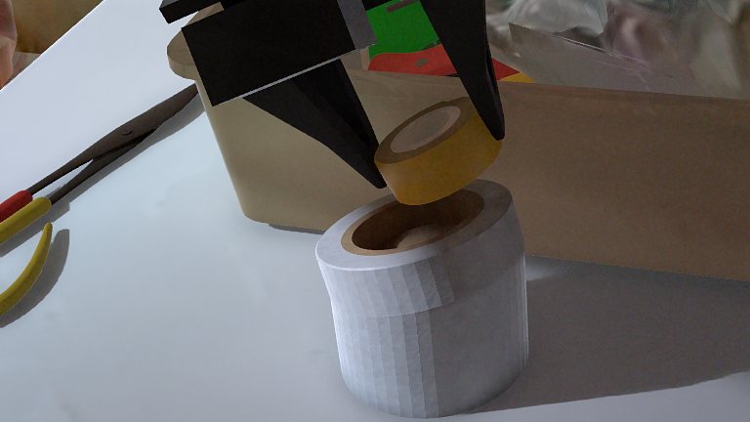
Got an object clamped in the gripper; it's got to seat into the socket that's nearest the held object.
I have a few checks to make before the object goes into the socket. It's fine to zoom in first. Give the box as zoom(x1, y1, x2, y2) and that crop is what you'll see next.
zoom(260, 0, 650, 390)
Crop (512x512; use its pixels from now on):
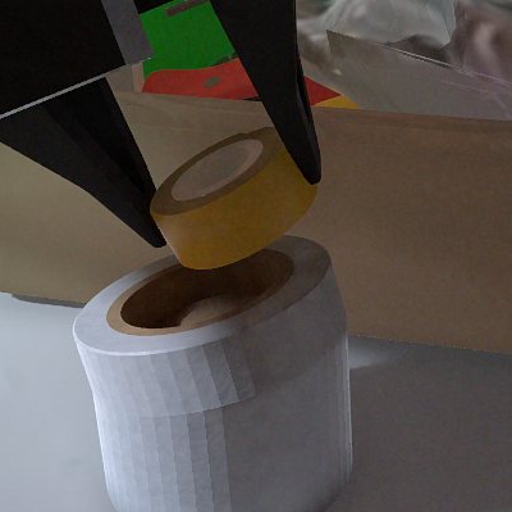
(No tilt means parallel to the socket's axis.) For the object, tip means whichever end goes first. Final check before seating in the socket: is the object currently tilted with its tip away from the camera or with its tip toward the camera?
It is tilted with its tip 3° away from the camera.
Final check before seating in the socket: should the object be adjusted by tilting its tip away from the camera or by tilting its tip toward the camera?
It should be adjusted by tilting its tip 3° toward the camera.
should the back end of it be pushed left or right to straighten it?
right
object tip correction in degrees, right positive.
-13
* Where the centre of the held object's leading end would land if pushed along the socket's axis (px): (257, 251)
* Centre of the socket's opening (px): (199, 290)
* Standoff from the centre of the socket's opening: 8.1 mm
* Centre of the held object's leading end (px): (249, 224)
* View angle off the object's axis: 69°
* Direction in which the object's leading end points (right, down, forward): [0.49, 0.79, 0.36]
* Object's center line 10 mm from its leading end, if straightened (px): (239, 191)
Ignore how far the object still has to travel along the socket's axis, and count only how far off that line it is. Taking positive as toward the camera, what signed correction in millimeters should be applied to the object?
+16.2 mm
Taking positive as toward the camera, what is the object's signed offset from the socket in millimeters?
-16.2 mm
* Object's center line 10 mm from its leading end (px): (231, 195)
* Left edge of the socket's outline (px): (120, 314)
